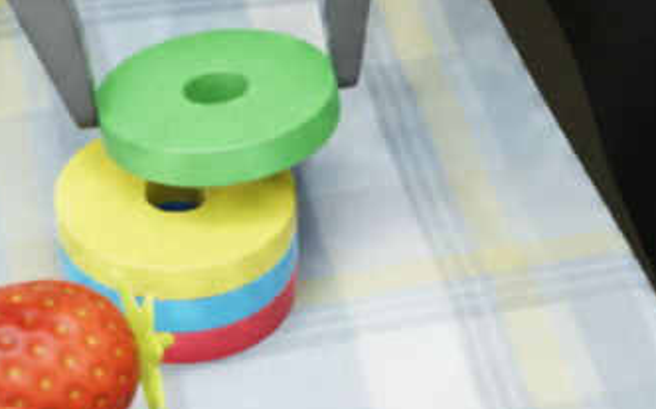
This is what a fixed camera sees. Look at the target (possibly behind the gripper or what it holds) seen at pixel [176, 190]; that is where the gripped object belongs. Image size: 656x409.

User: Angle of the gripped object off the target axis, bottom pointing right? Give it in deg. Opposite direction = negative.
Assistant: 6.9

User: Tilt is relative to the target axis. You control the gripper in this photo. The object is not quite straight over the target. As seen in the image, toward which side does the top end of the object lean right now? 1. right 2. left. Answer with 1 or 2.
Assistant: 2

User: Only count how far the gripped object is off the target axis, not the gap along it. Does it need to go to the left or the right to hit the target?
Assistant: left

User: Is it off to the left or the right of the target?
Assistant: right

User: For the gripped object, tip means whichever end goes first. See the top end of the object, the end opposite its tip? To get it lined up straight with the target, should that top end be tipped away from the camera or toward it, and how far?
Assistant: Toward the camera, 7.0 degrees.

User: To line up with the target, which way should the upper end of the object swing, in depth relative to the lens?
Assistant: Toward the lens

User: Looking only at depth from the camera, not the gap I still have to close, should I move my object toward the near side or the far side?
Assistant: Toward the near side.

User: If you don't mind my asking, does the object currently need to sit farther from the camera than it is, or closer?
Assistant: closer

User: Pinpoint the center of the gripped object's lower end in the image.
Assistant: (222, 123)

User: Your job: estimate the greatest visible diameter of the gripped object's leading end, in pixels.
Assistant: 241

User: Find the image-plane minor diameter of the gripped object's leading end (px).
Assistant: 122

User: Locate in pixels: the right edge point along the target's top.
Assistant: (297, 187)

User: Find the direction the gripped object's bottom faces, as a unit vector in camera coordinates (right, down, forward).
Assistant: [0.03, 0.78, 0.63]

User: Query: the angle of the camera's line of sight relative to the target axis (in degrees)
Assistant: 50.5

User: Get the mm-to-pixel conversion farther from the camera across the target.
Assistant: 3.4

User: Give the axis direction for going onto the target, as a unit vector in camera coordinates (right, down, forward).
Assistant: [-0.11, 0.71, 0.70]

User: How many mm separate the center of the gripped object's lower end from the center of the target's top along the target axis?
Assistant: 10.1 mm

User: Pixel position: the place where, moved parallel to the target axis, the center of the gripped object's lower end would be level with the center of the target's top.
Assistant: (223, 165)

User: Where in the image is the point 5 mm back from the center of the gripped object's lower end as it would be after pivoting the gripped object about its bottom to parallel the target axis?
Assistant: (221, 101)

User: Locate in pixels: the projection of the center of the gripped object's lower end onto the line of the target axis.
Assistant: (174, 147)
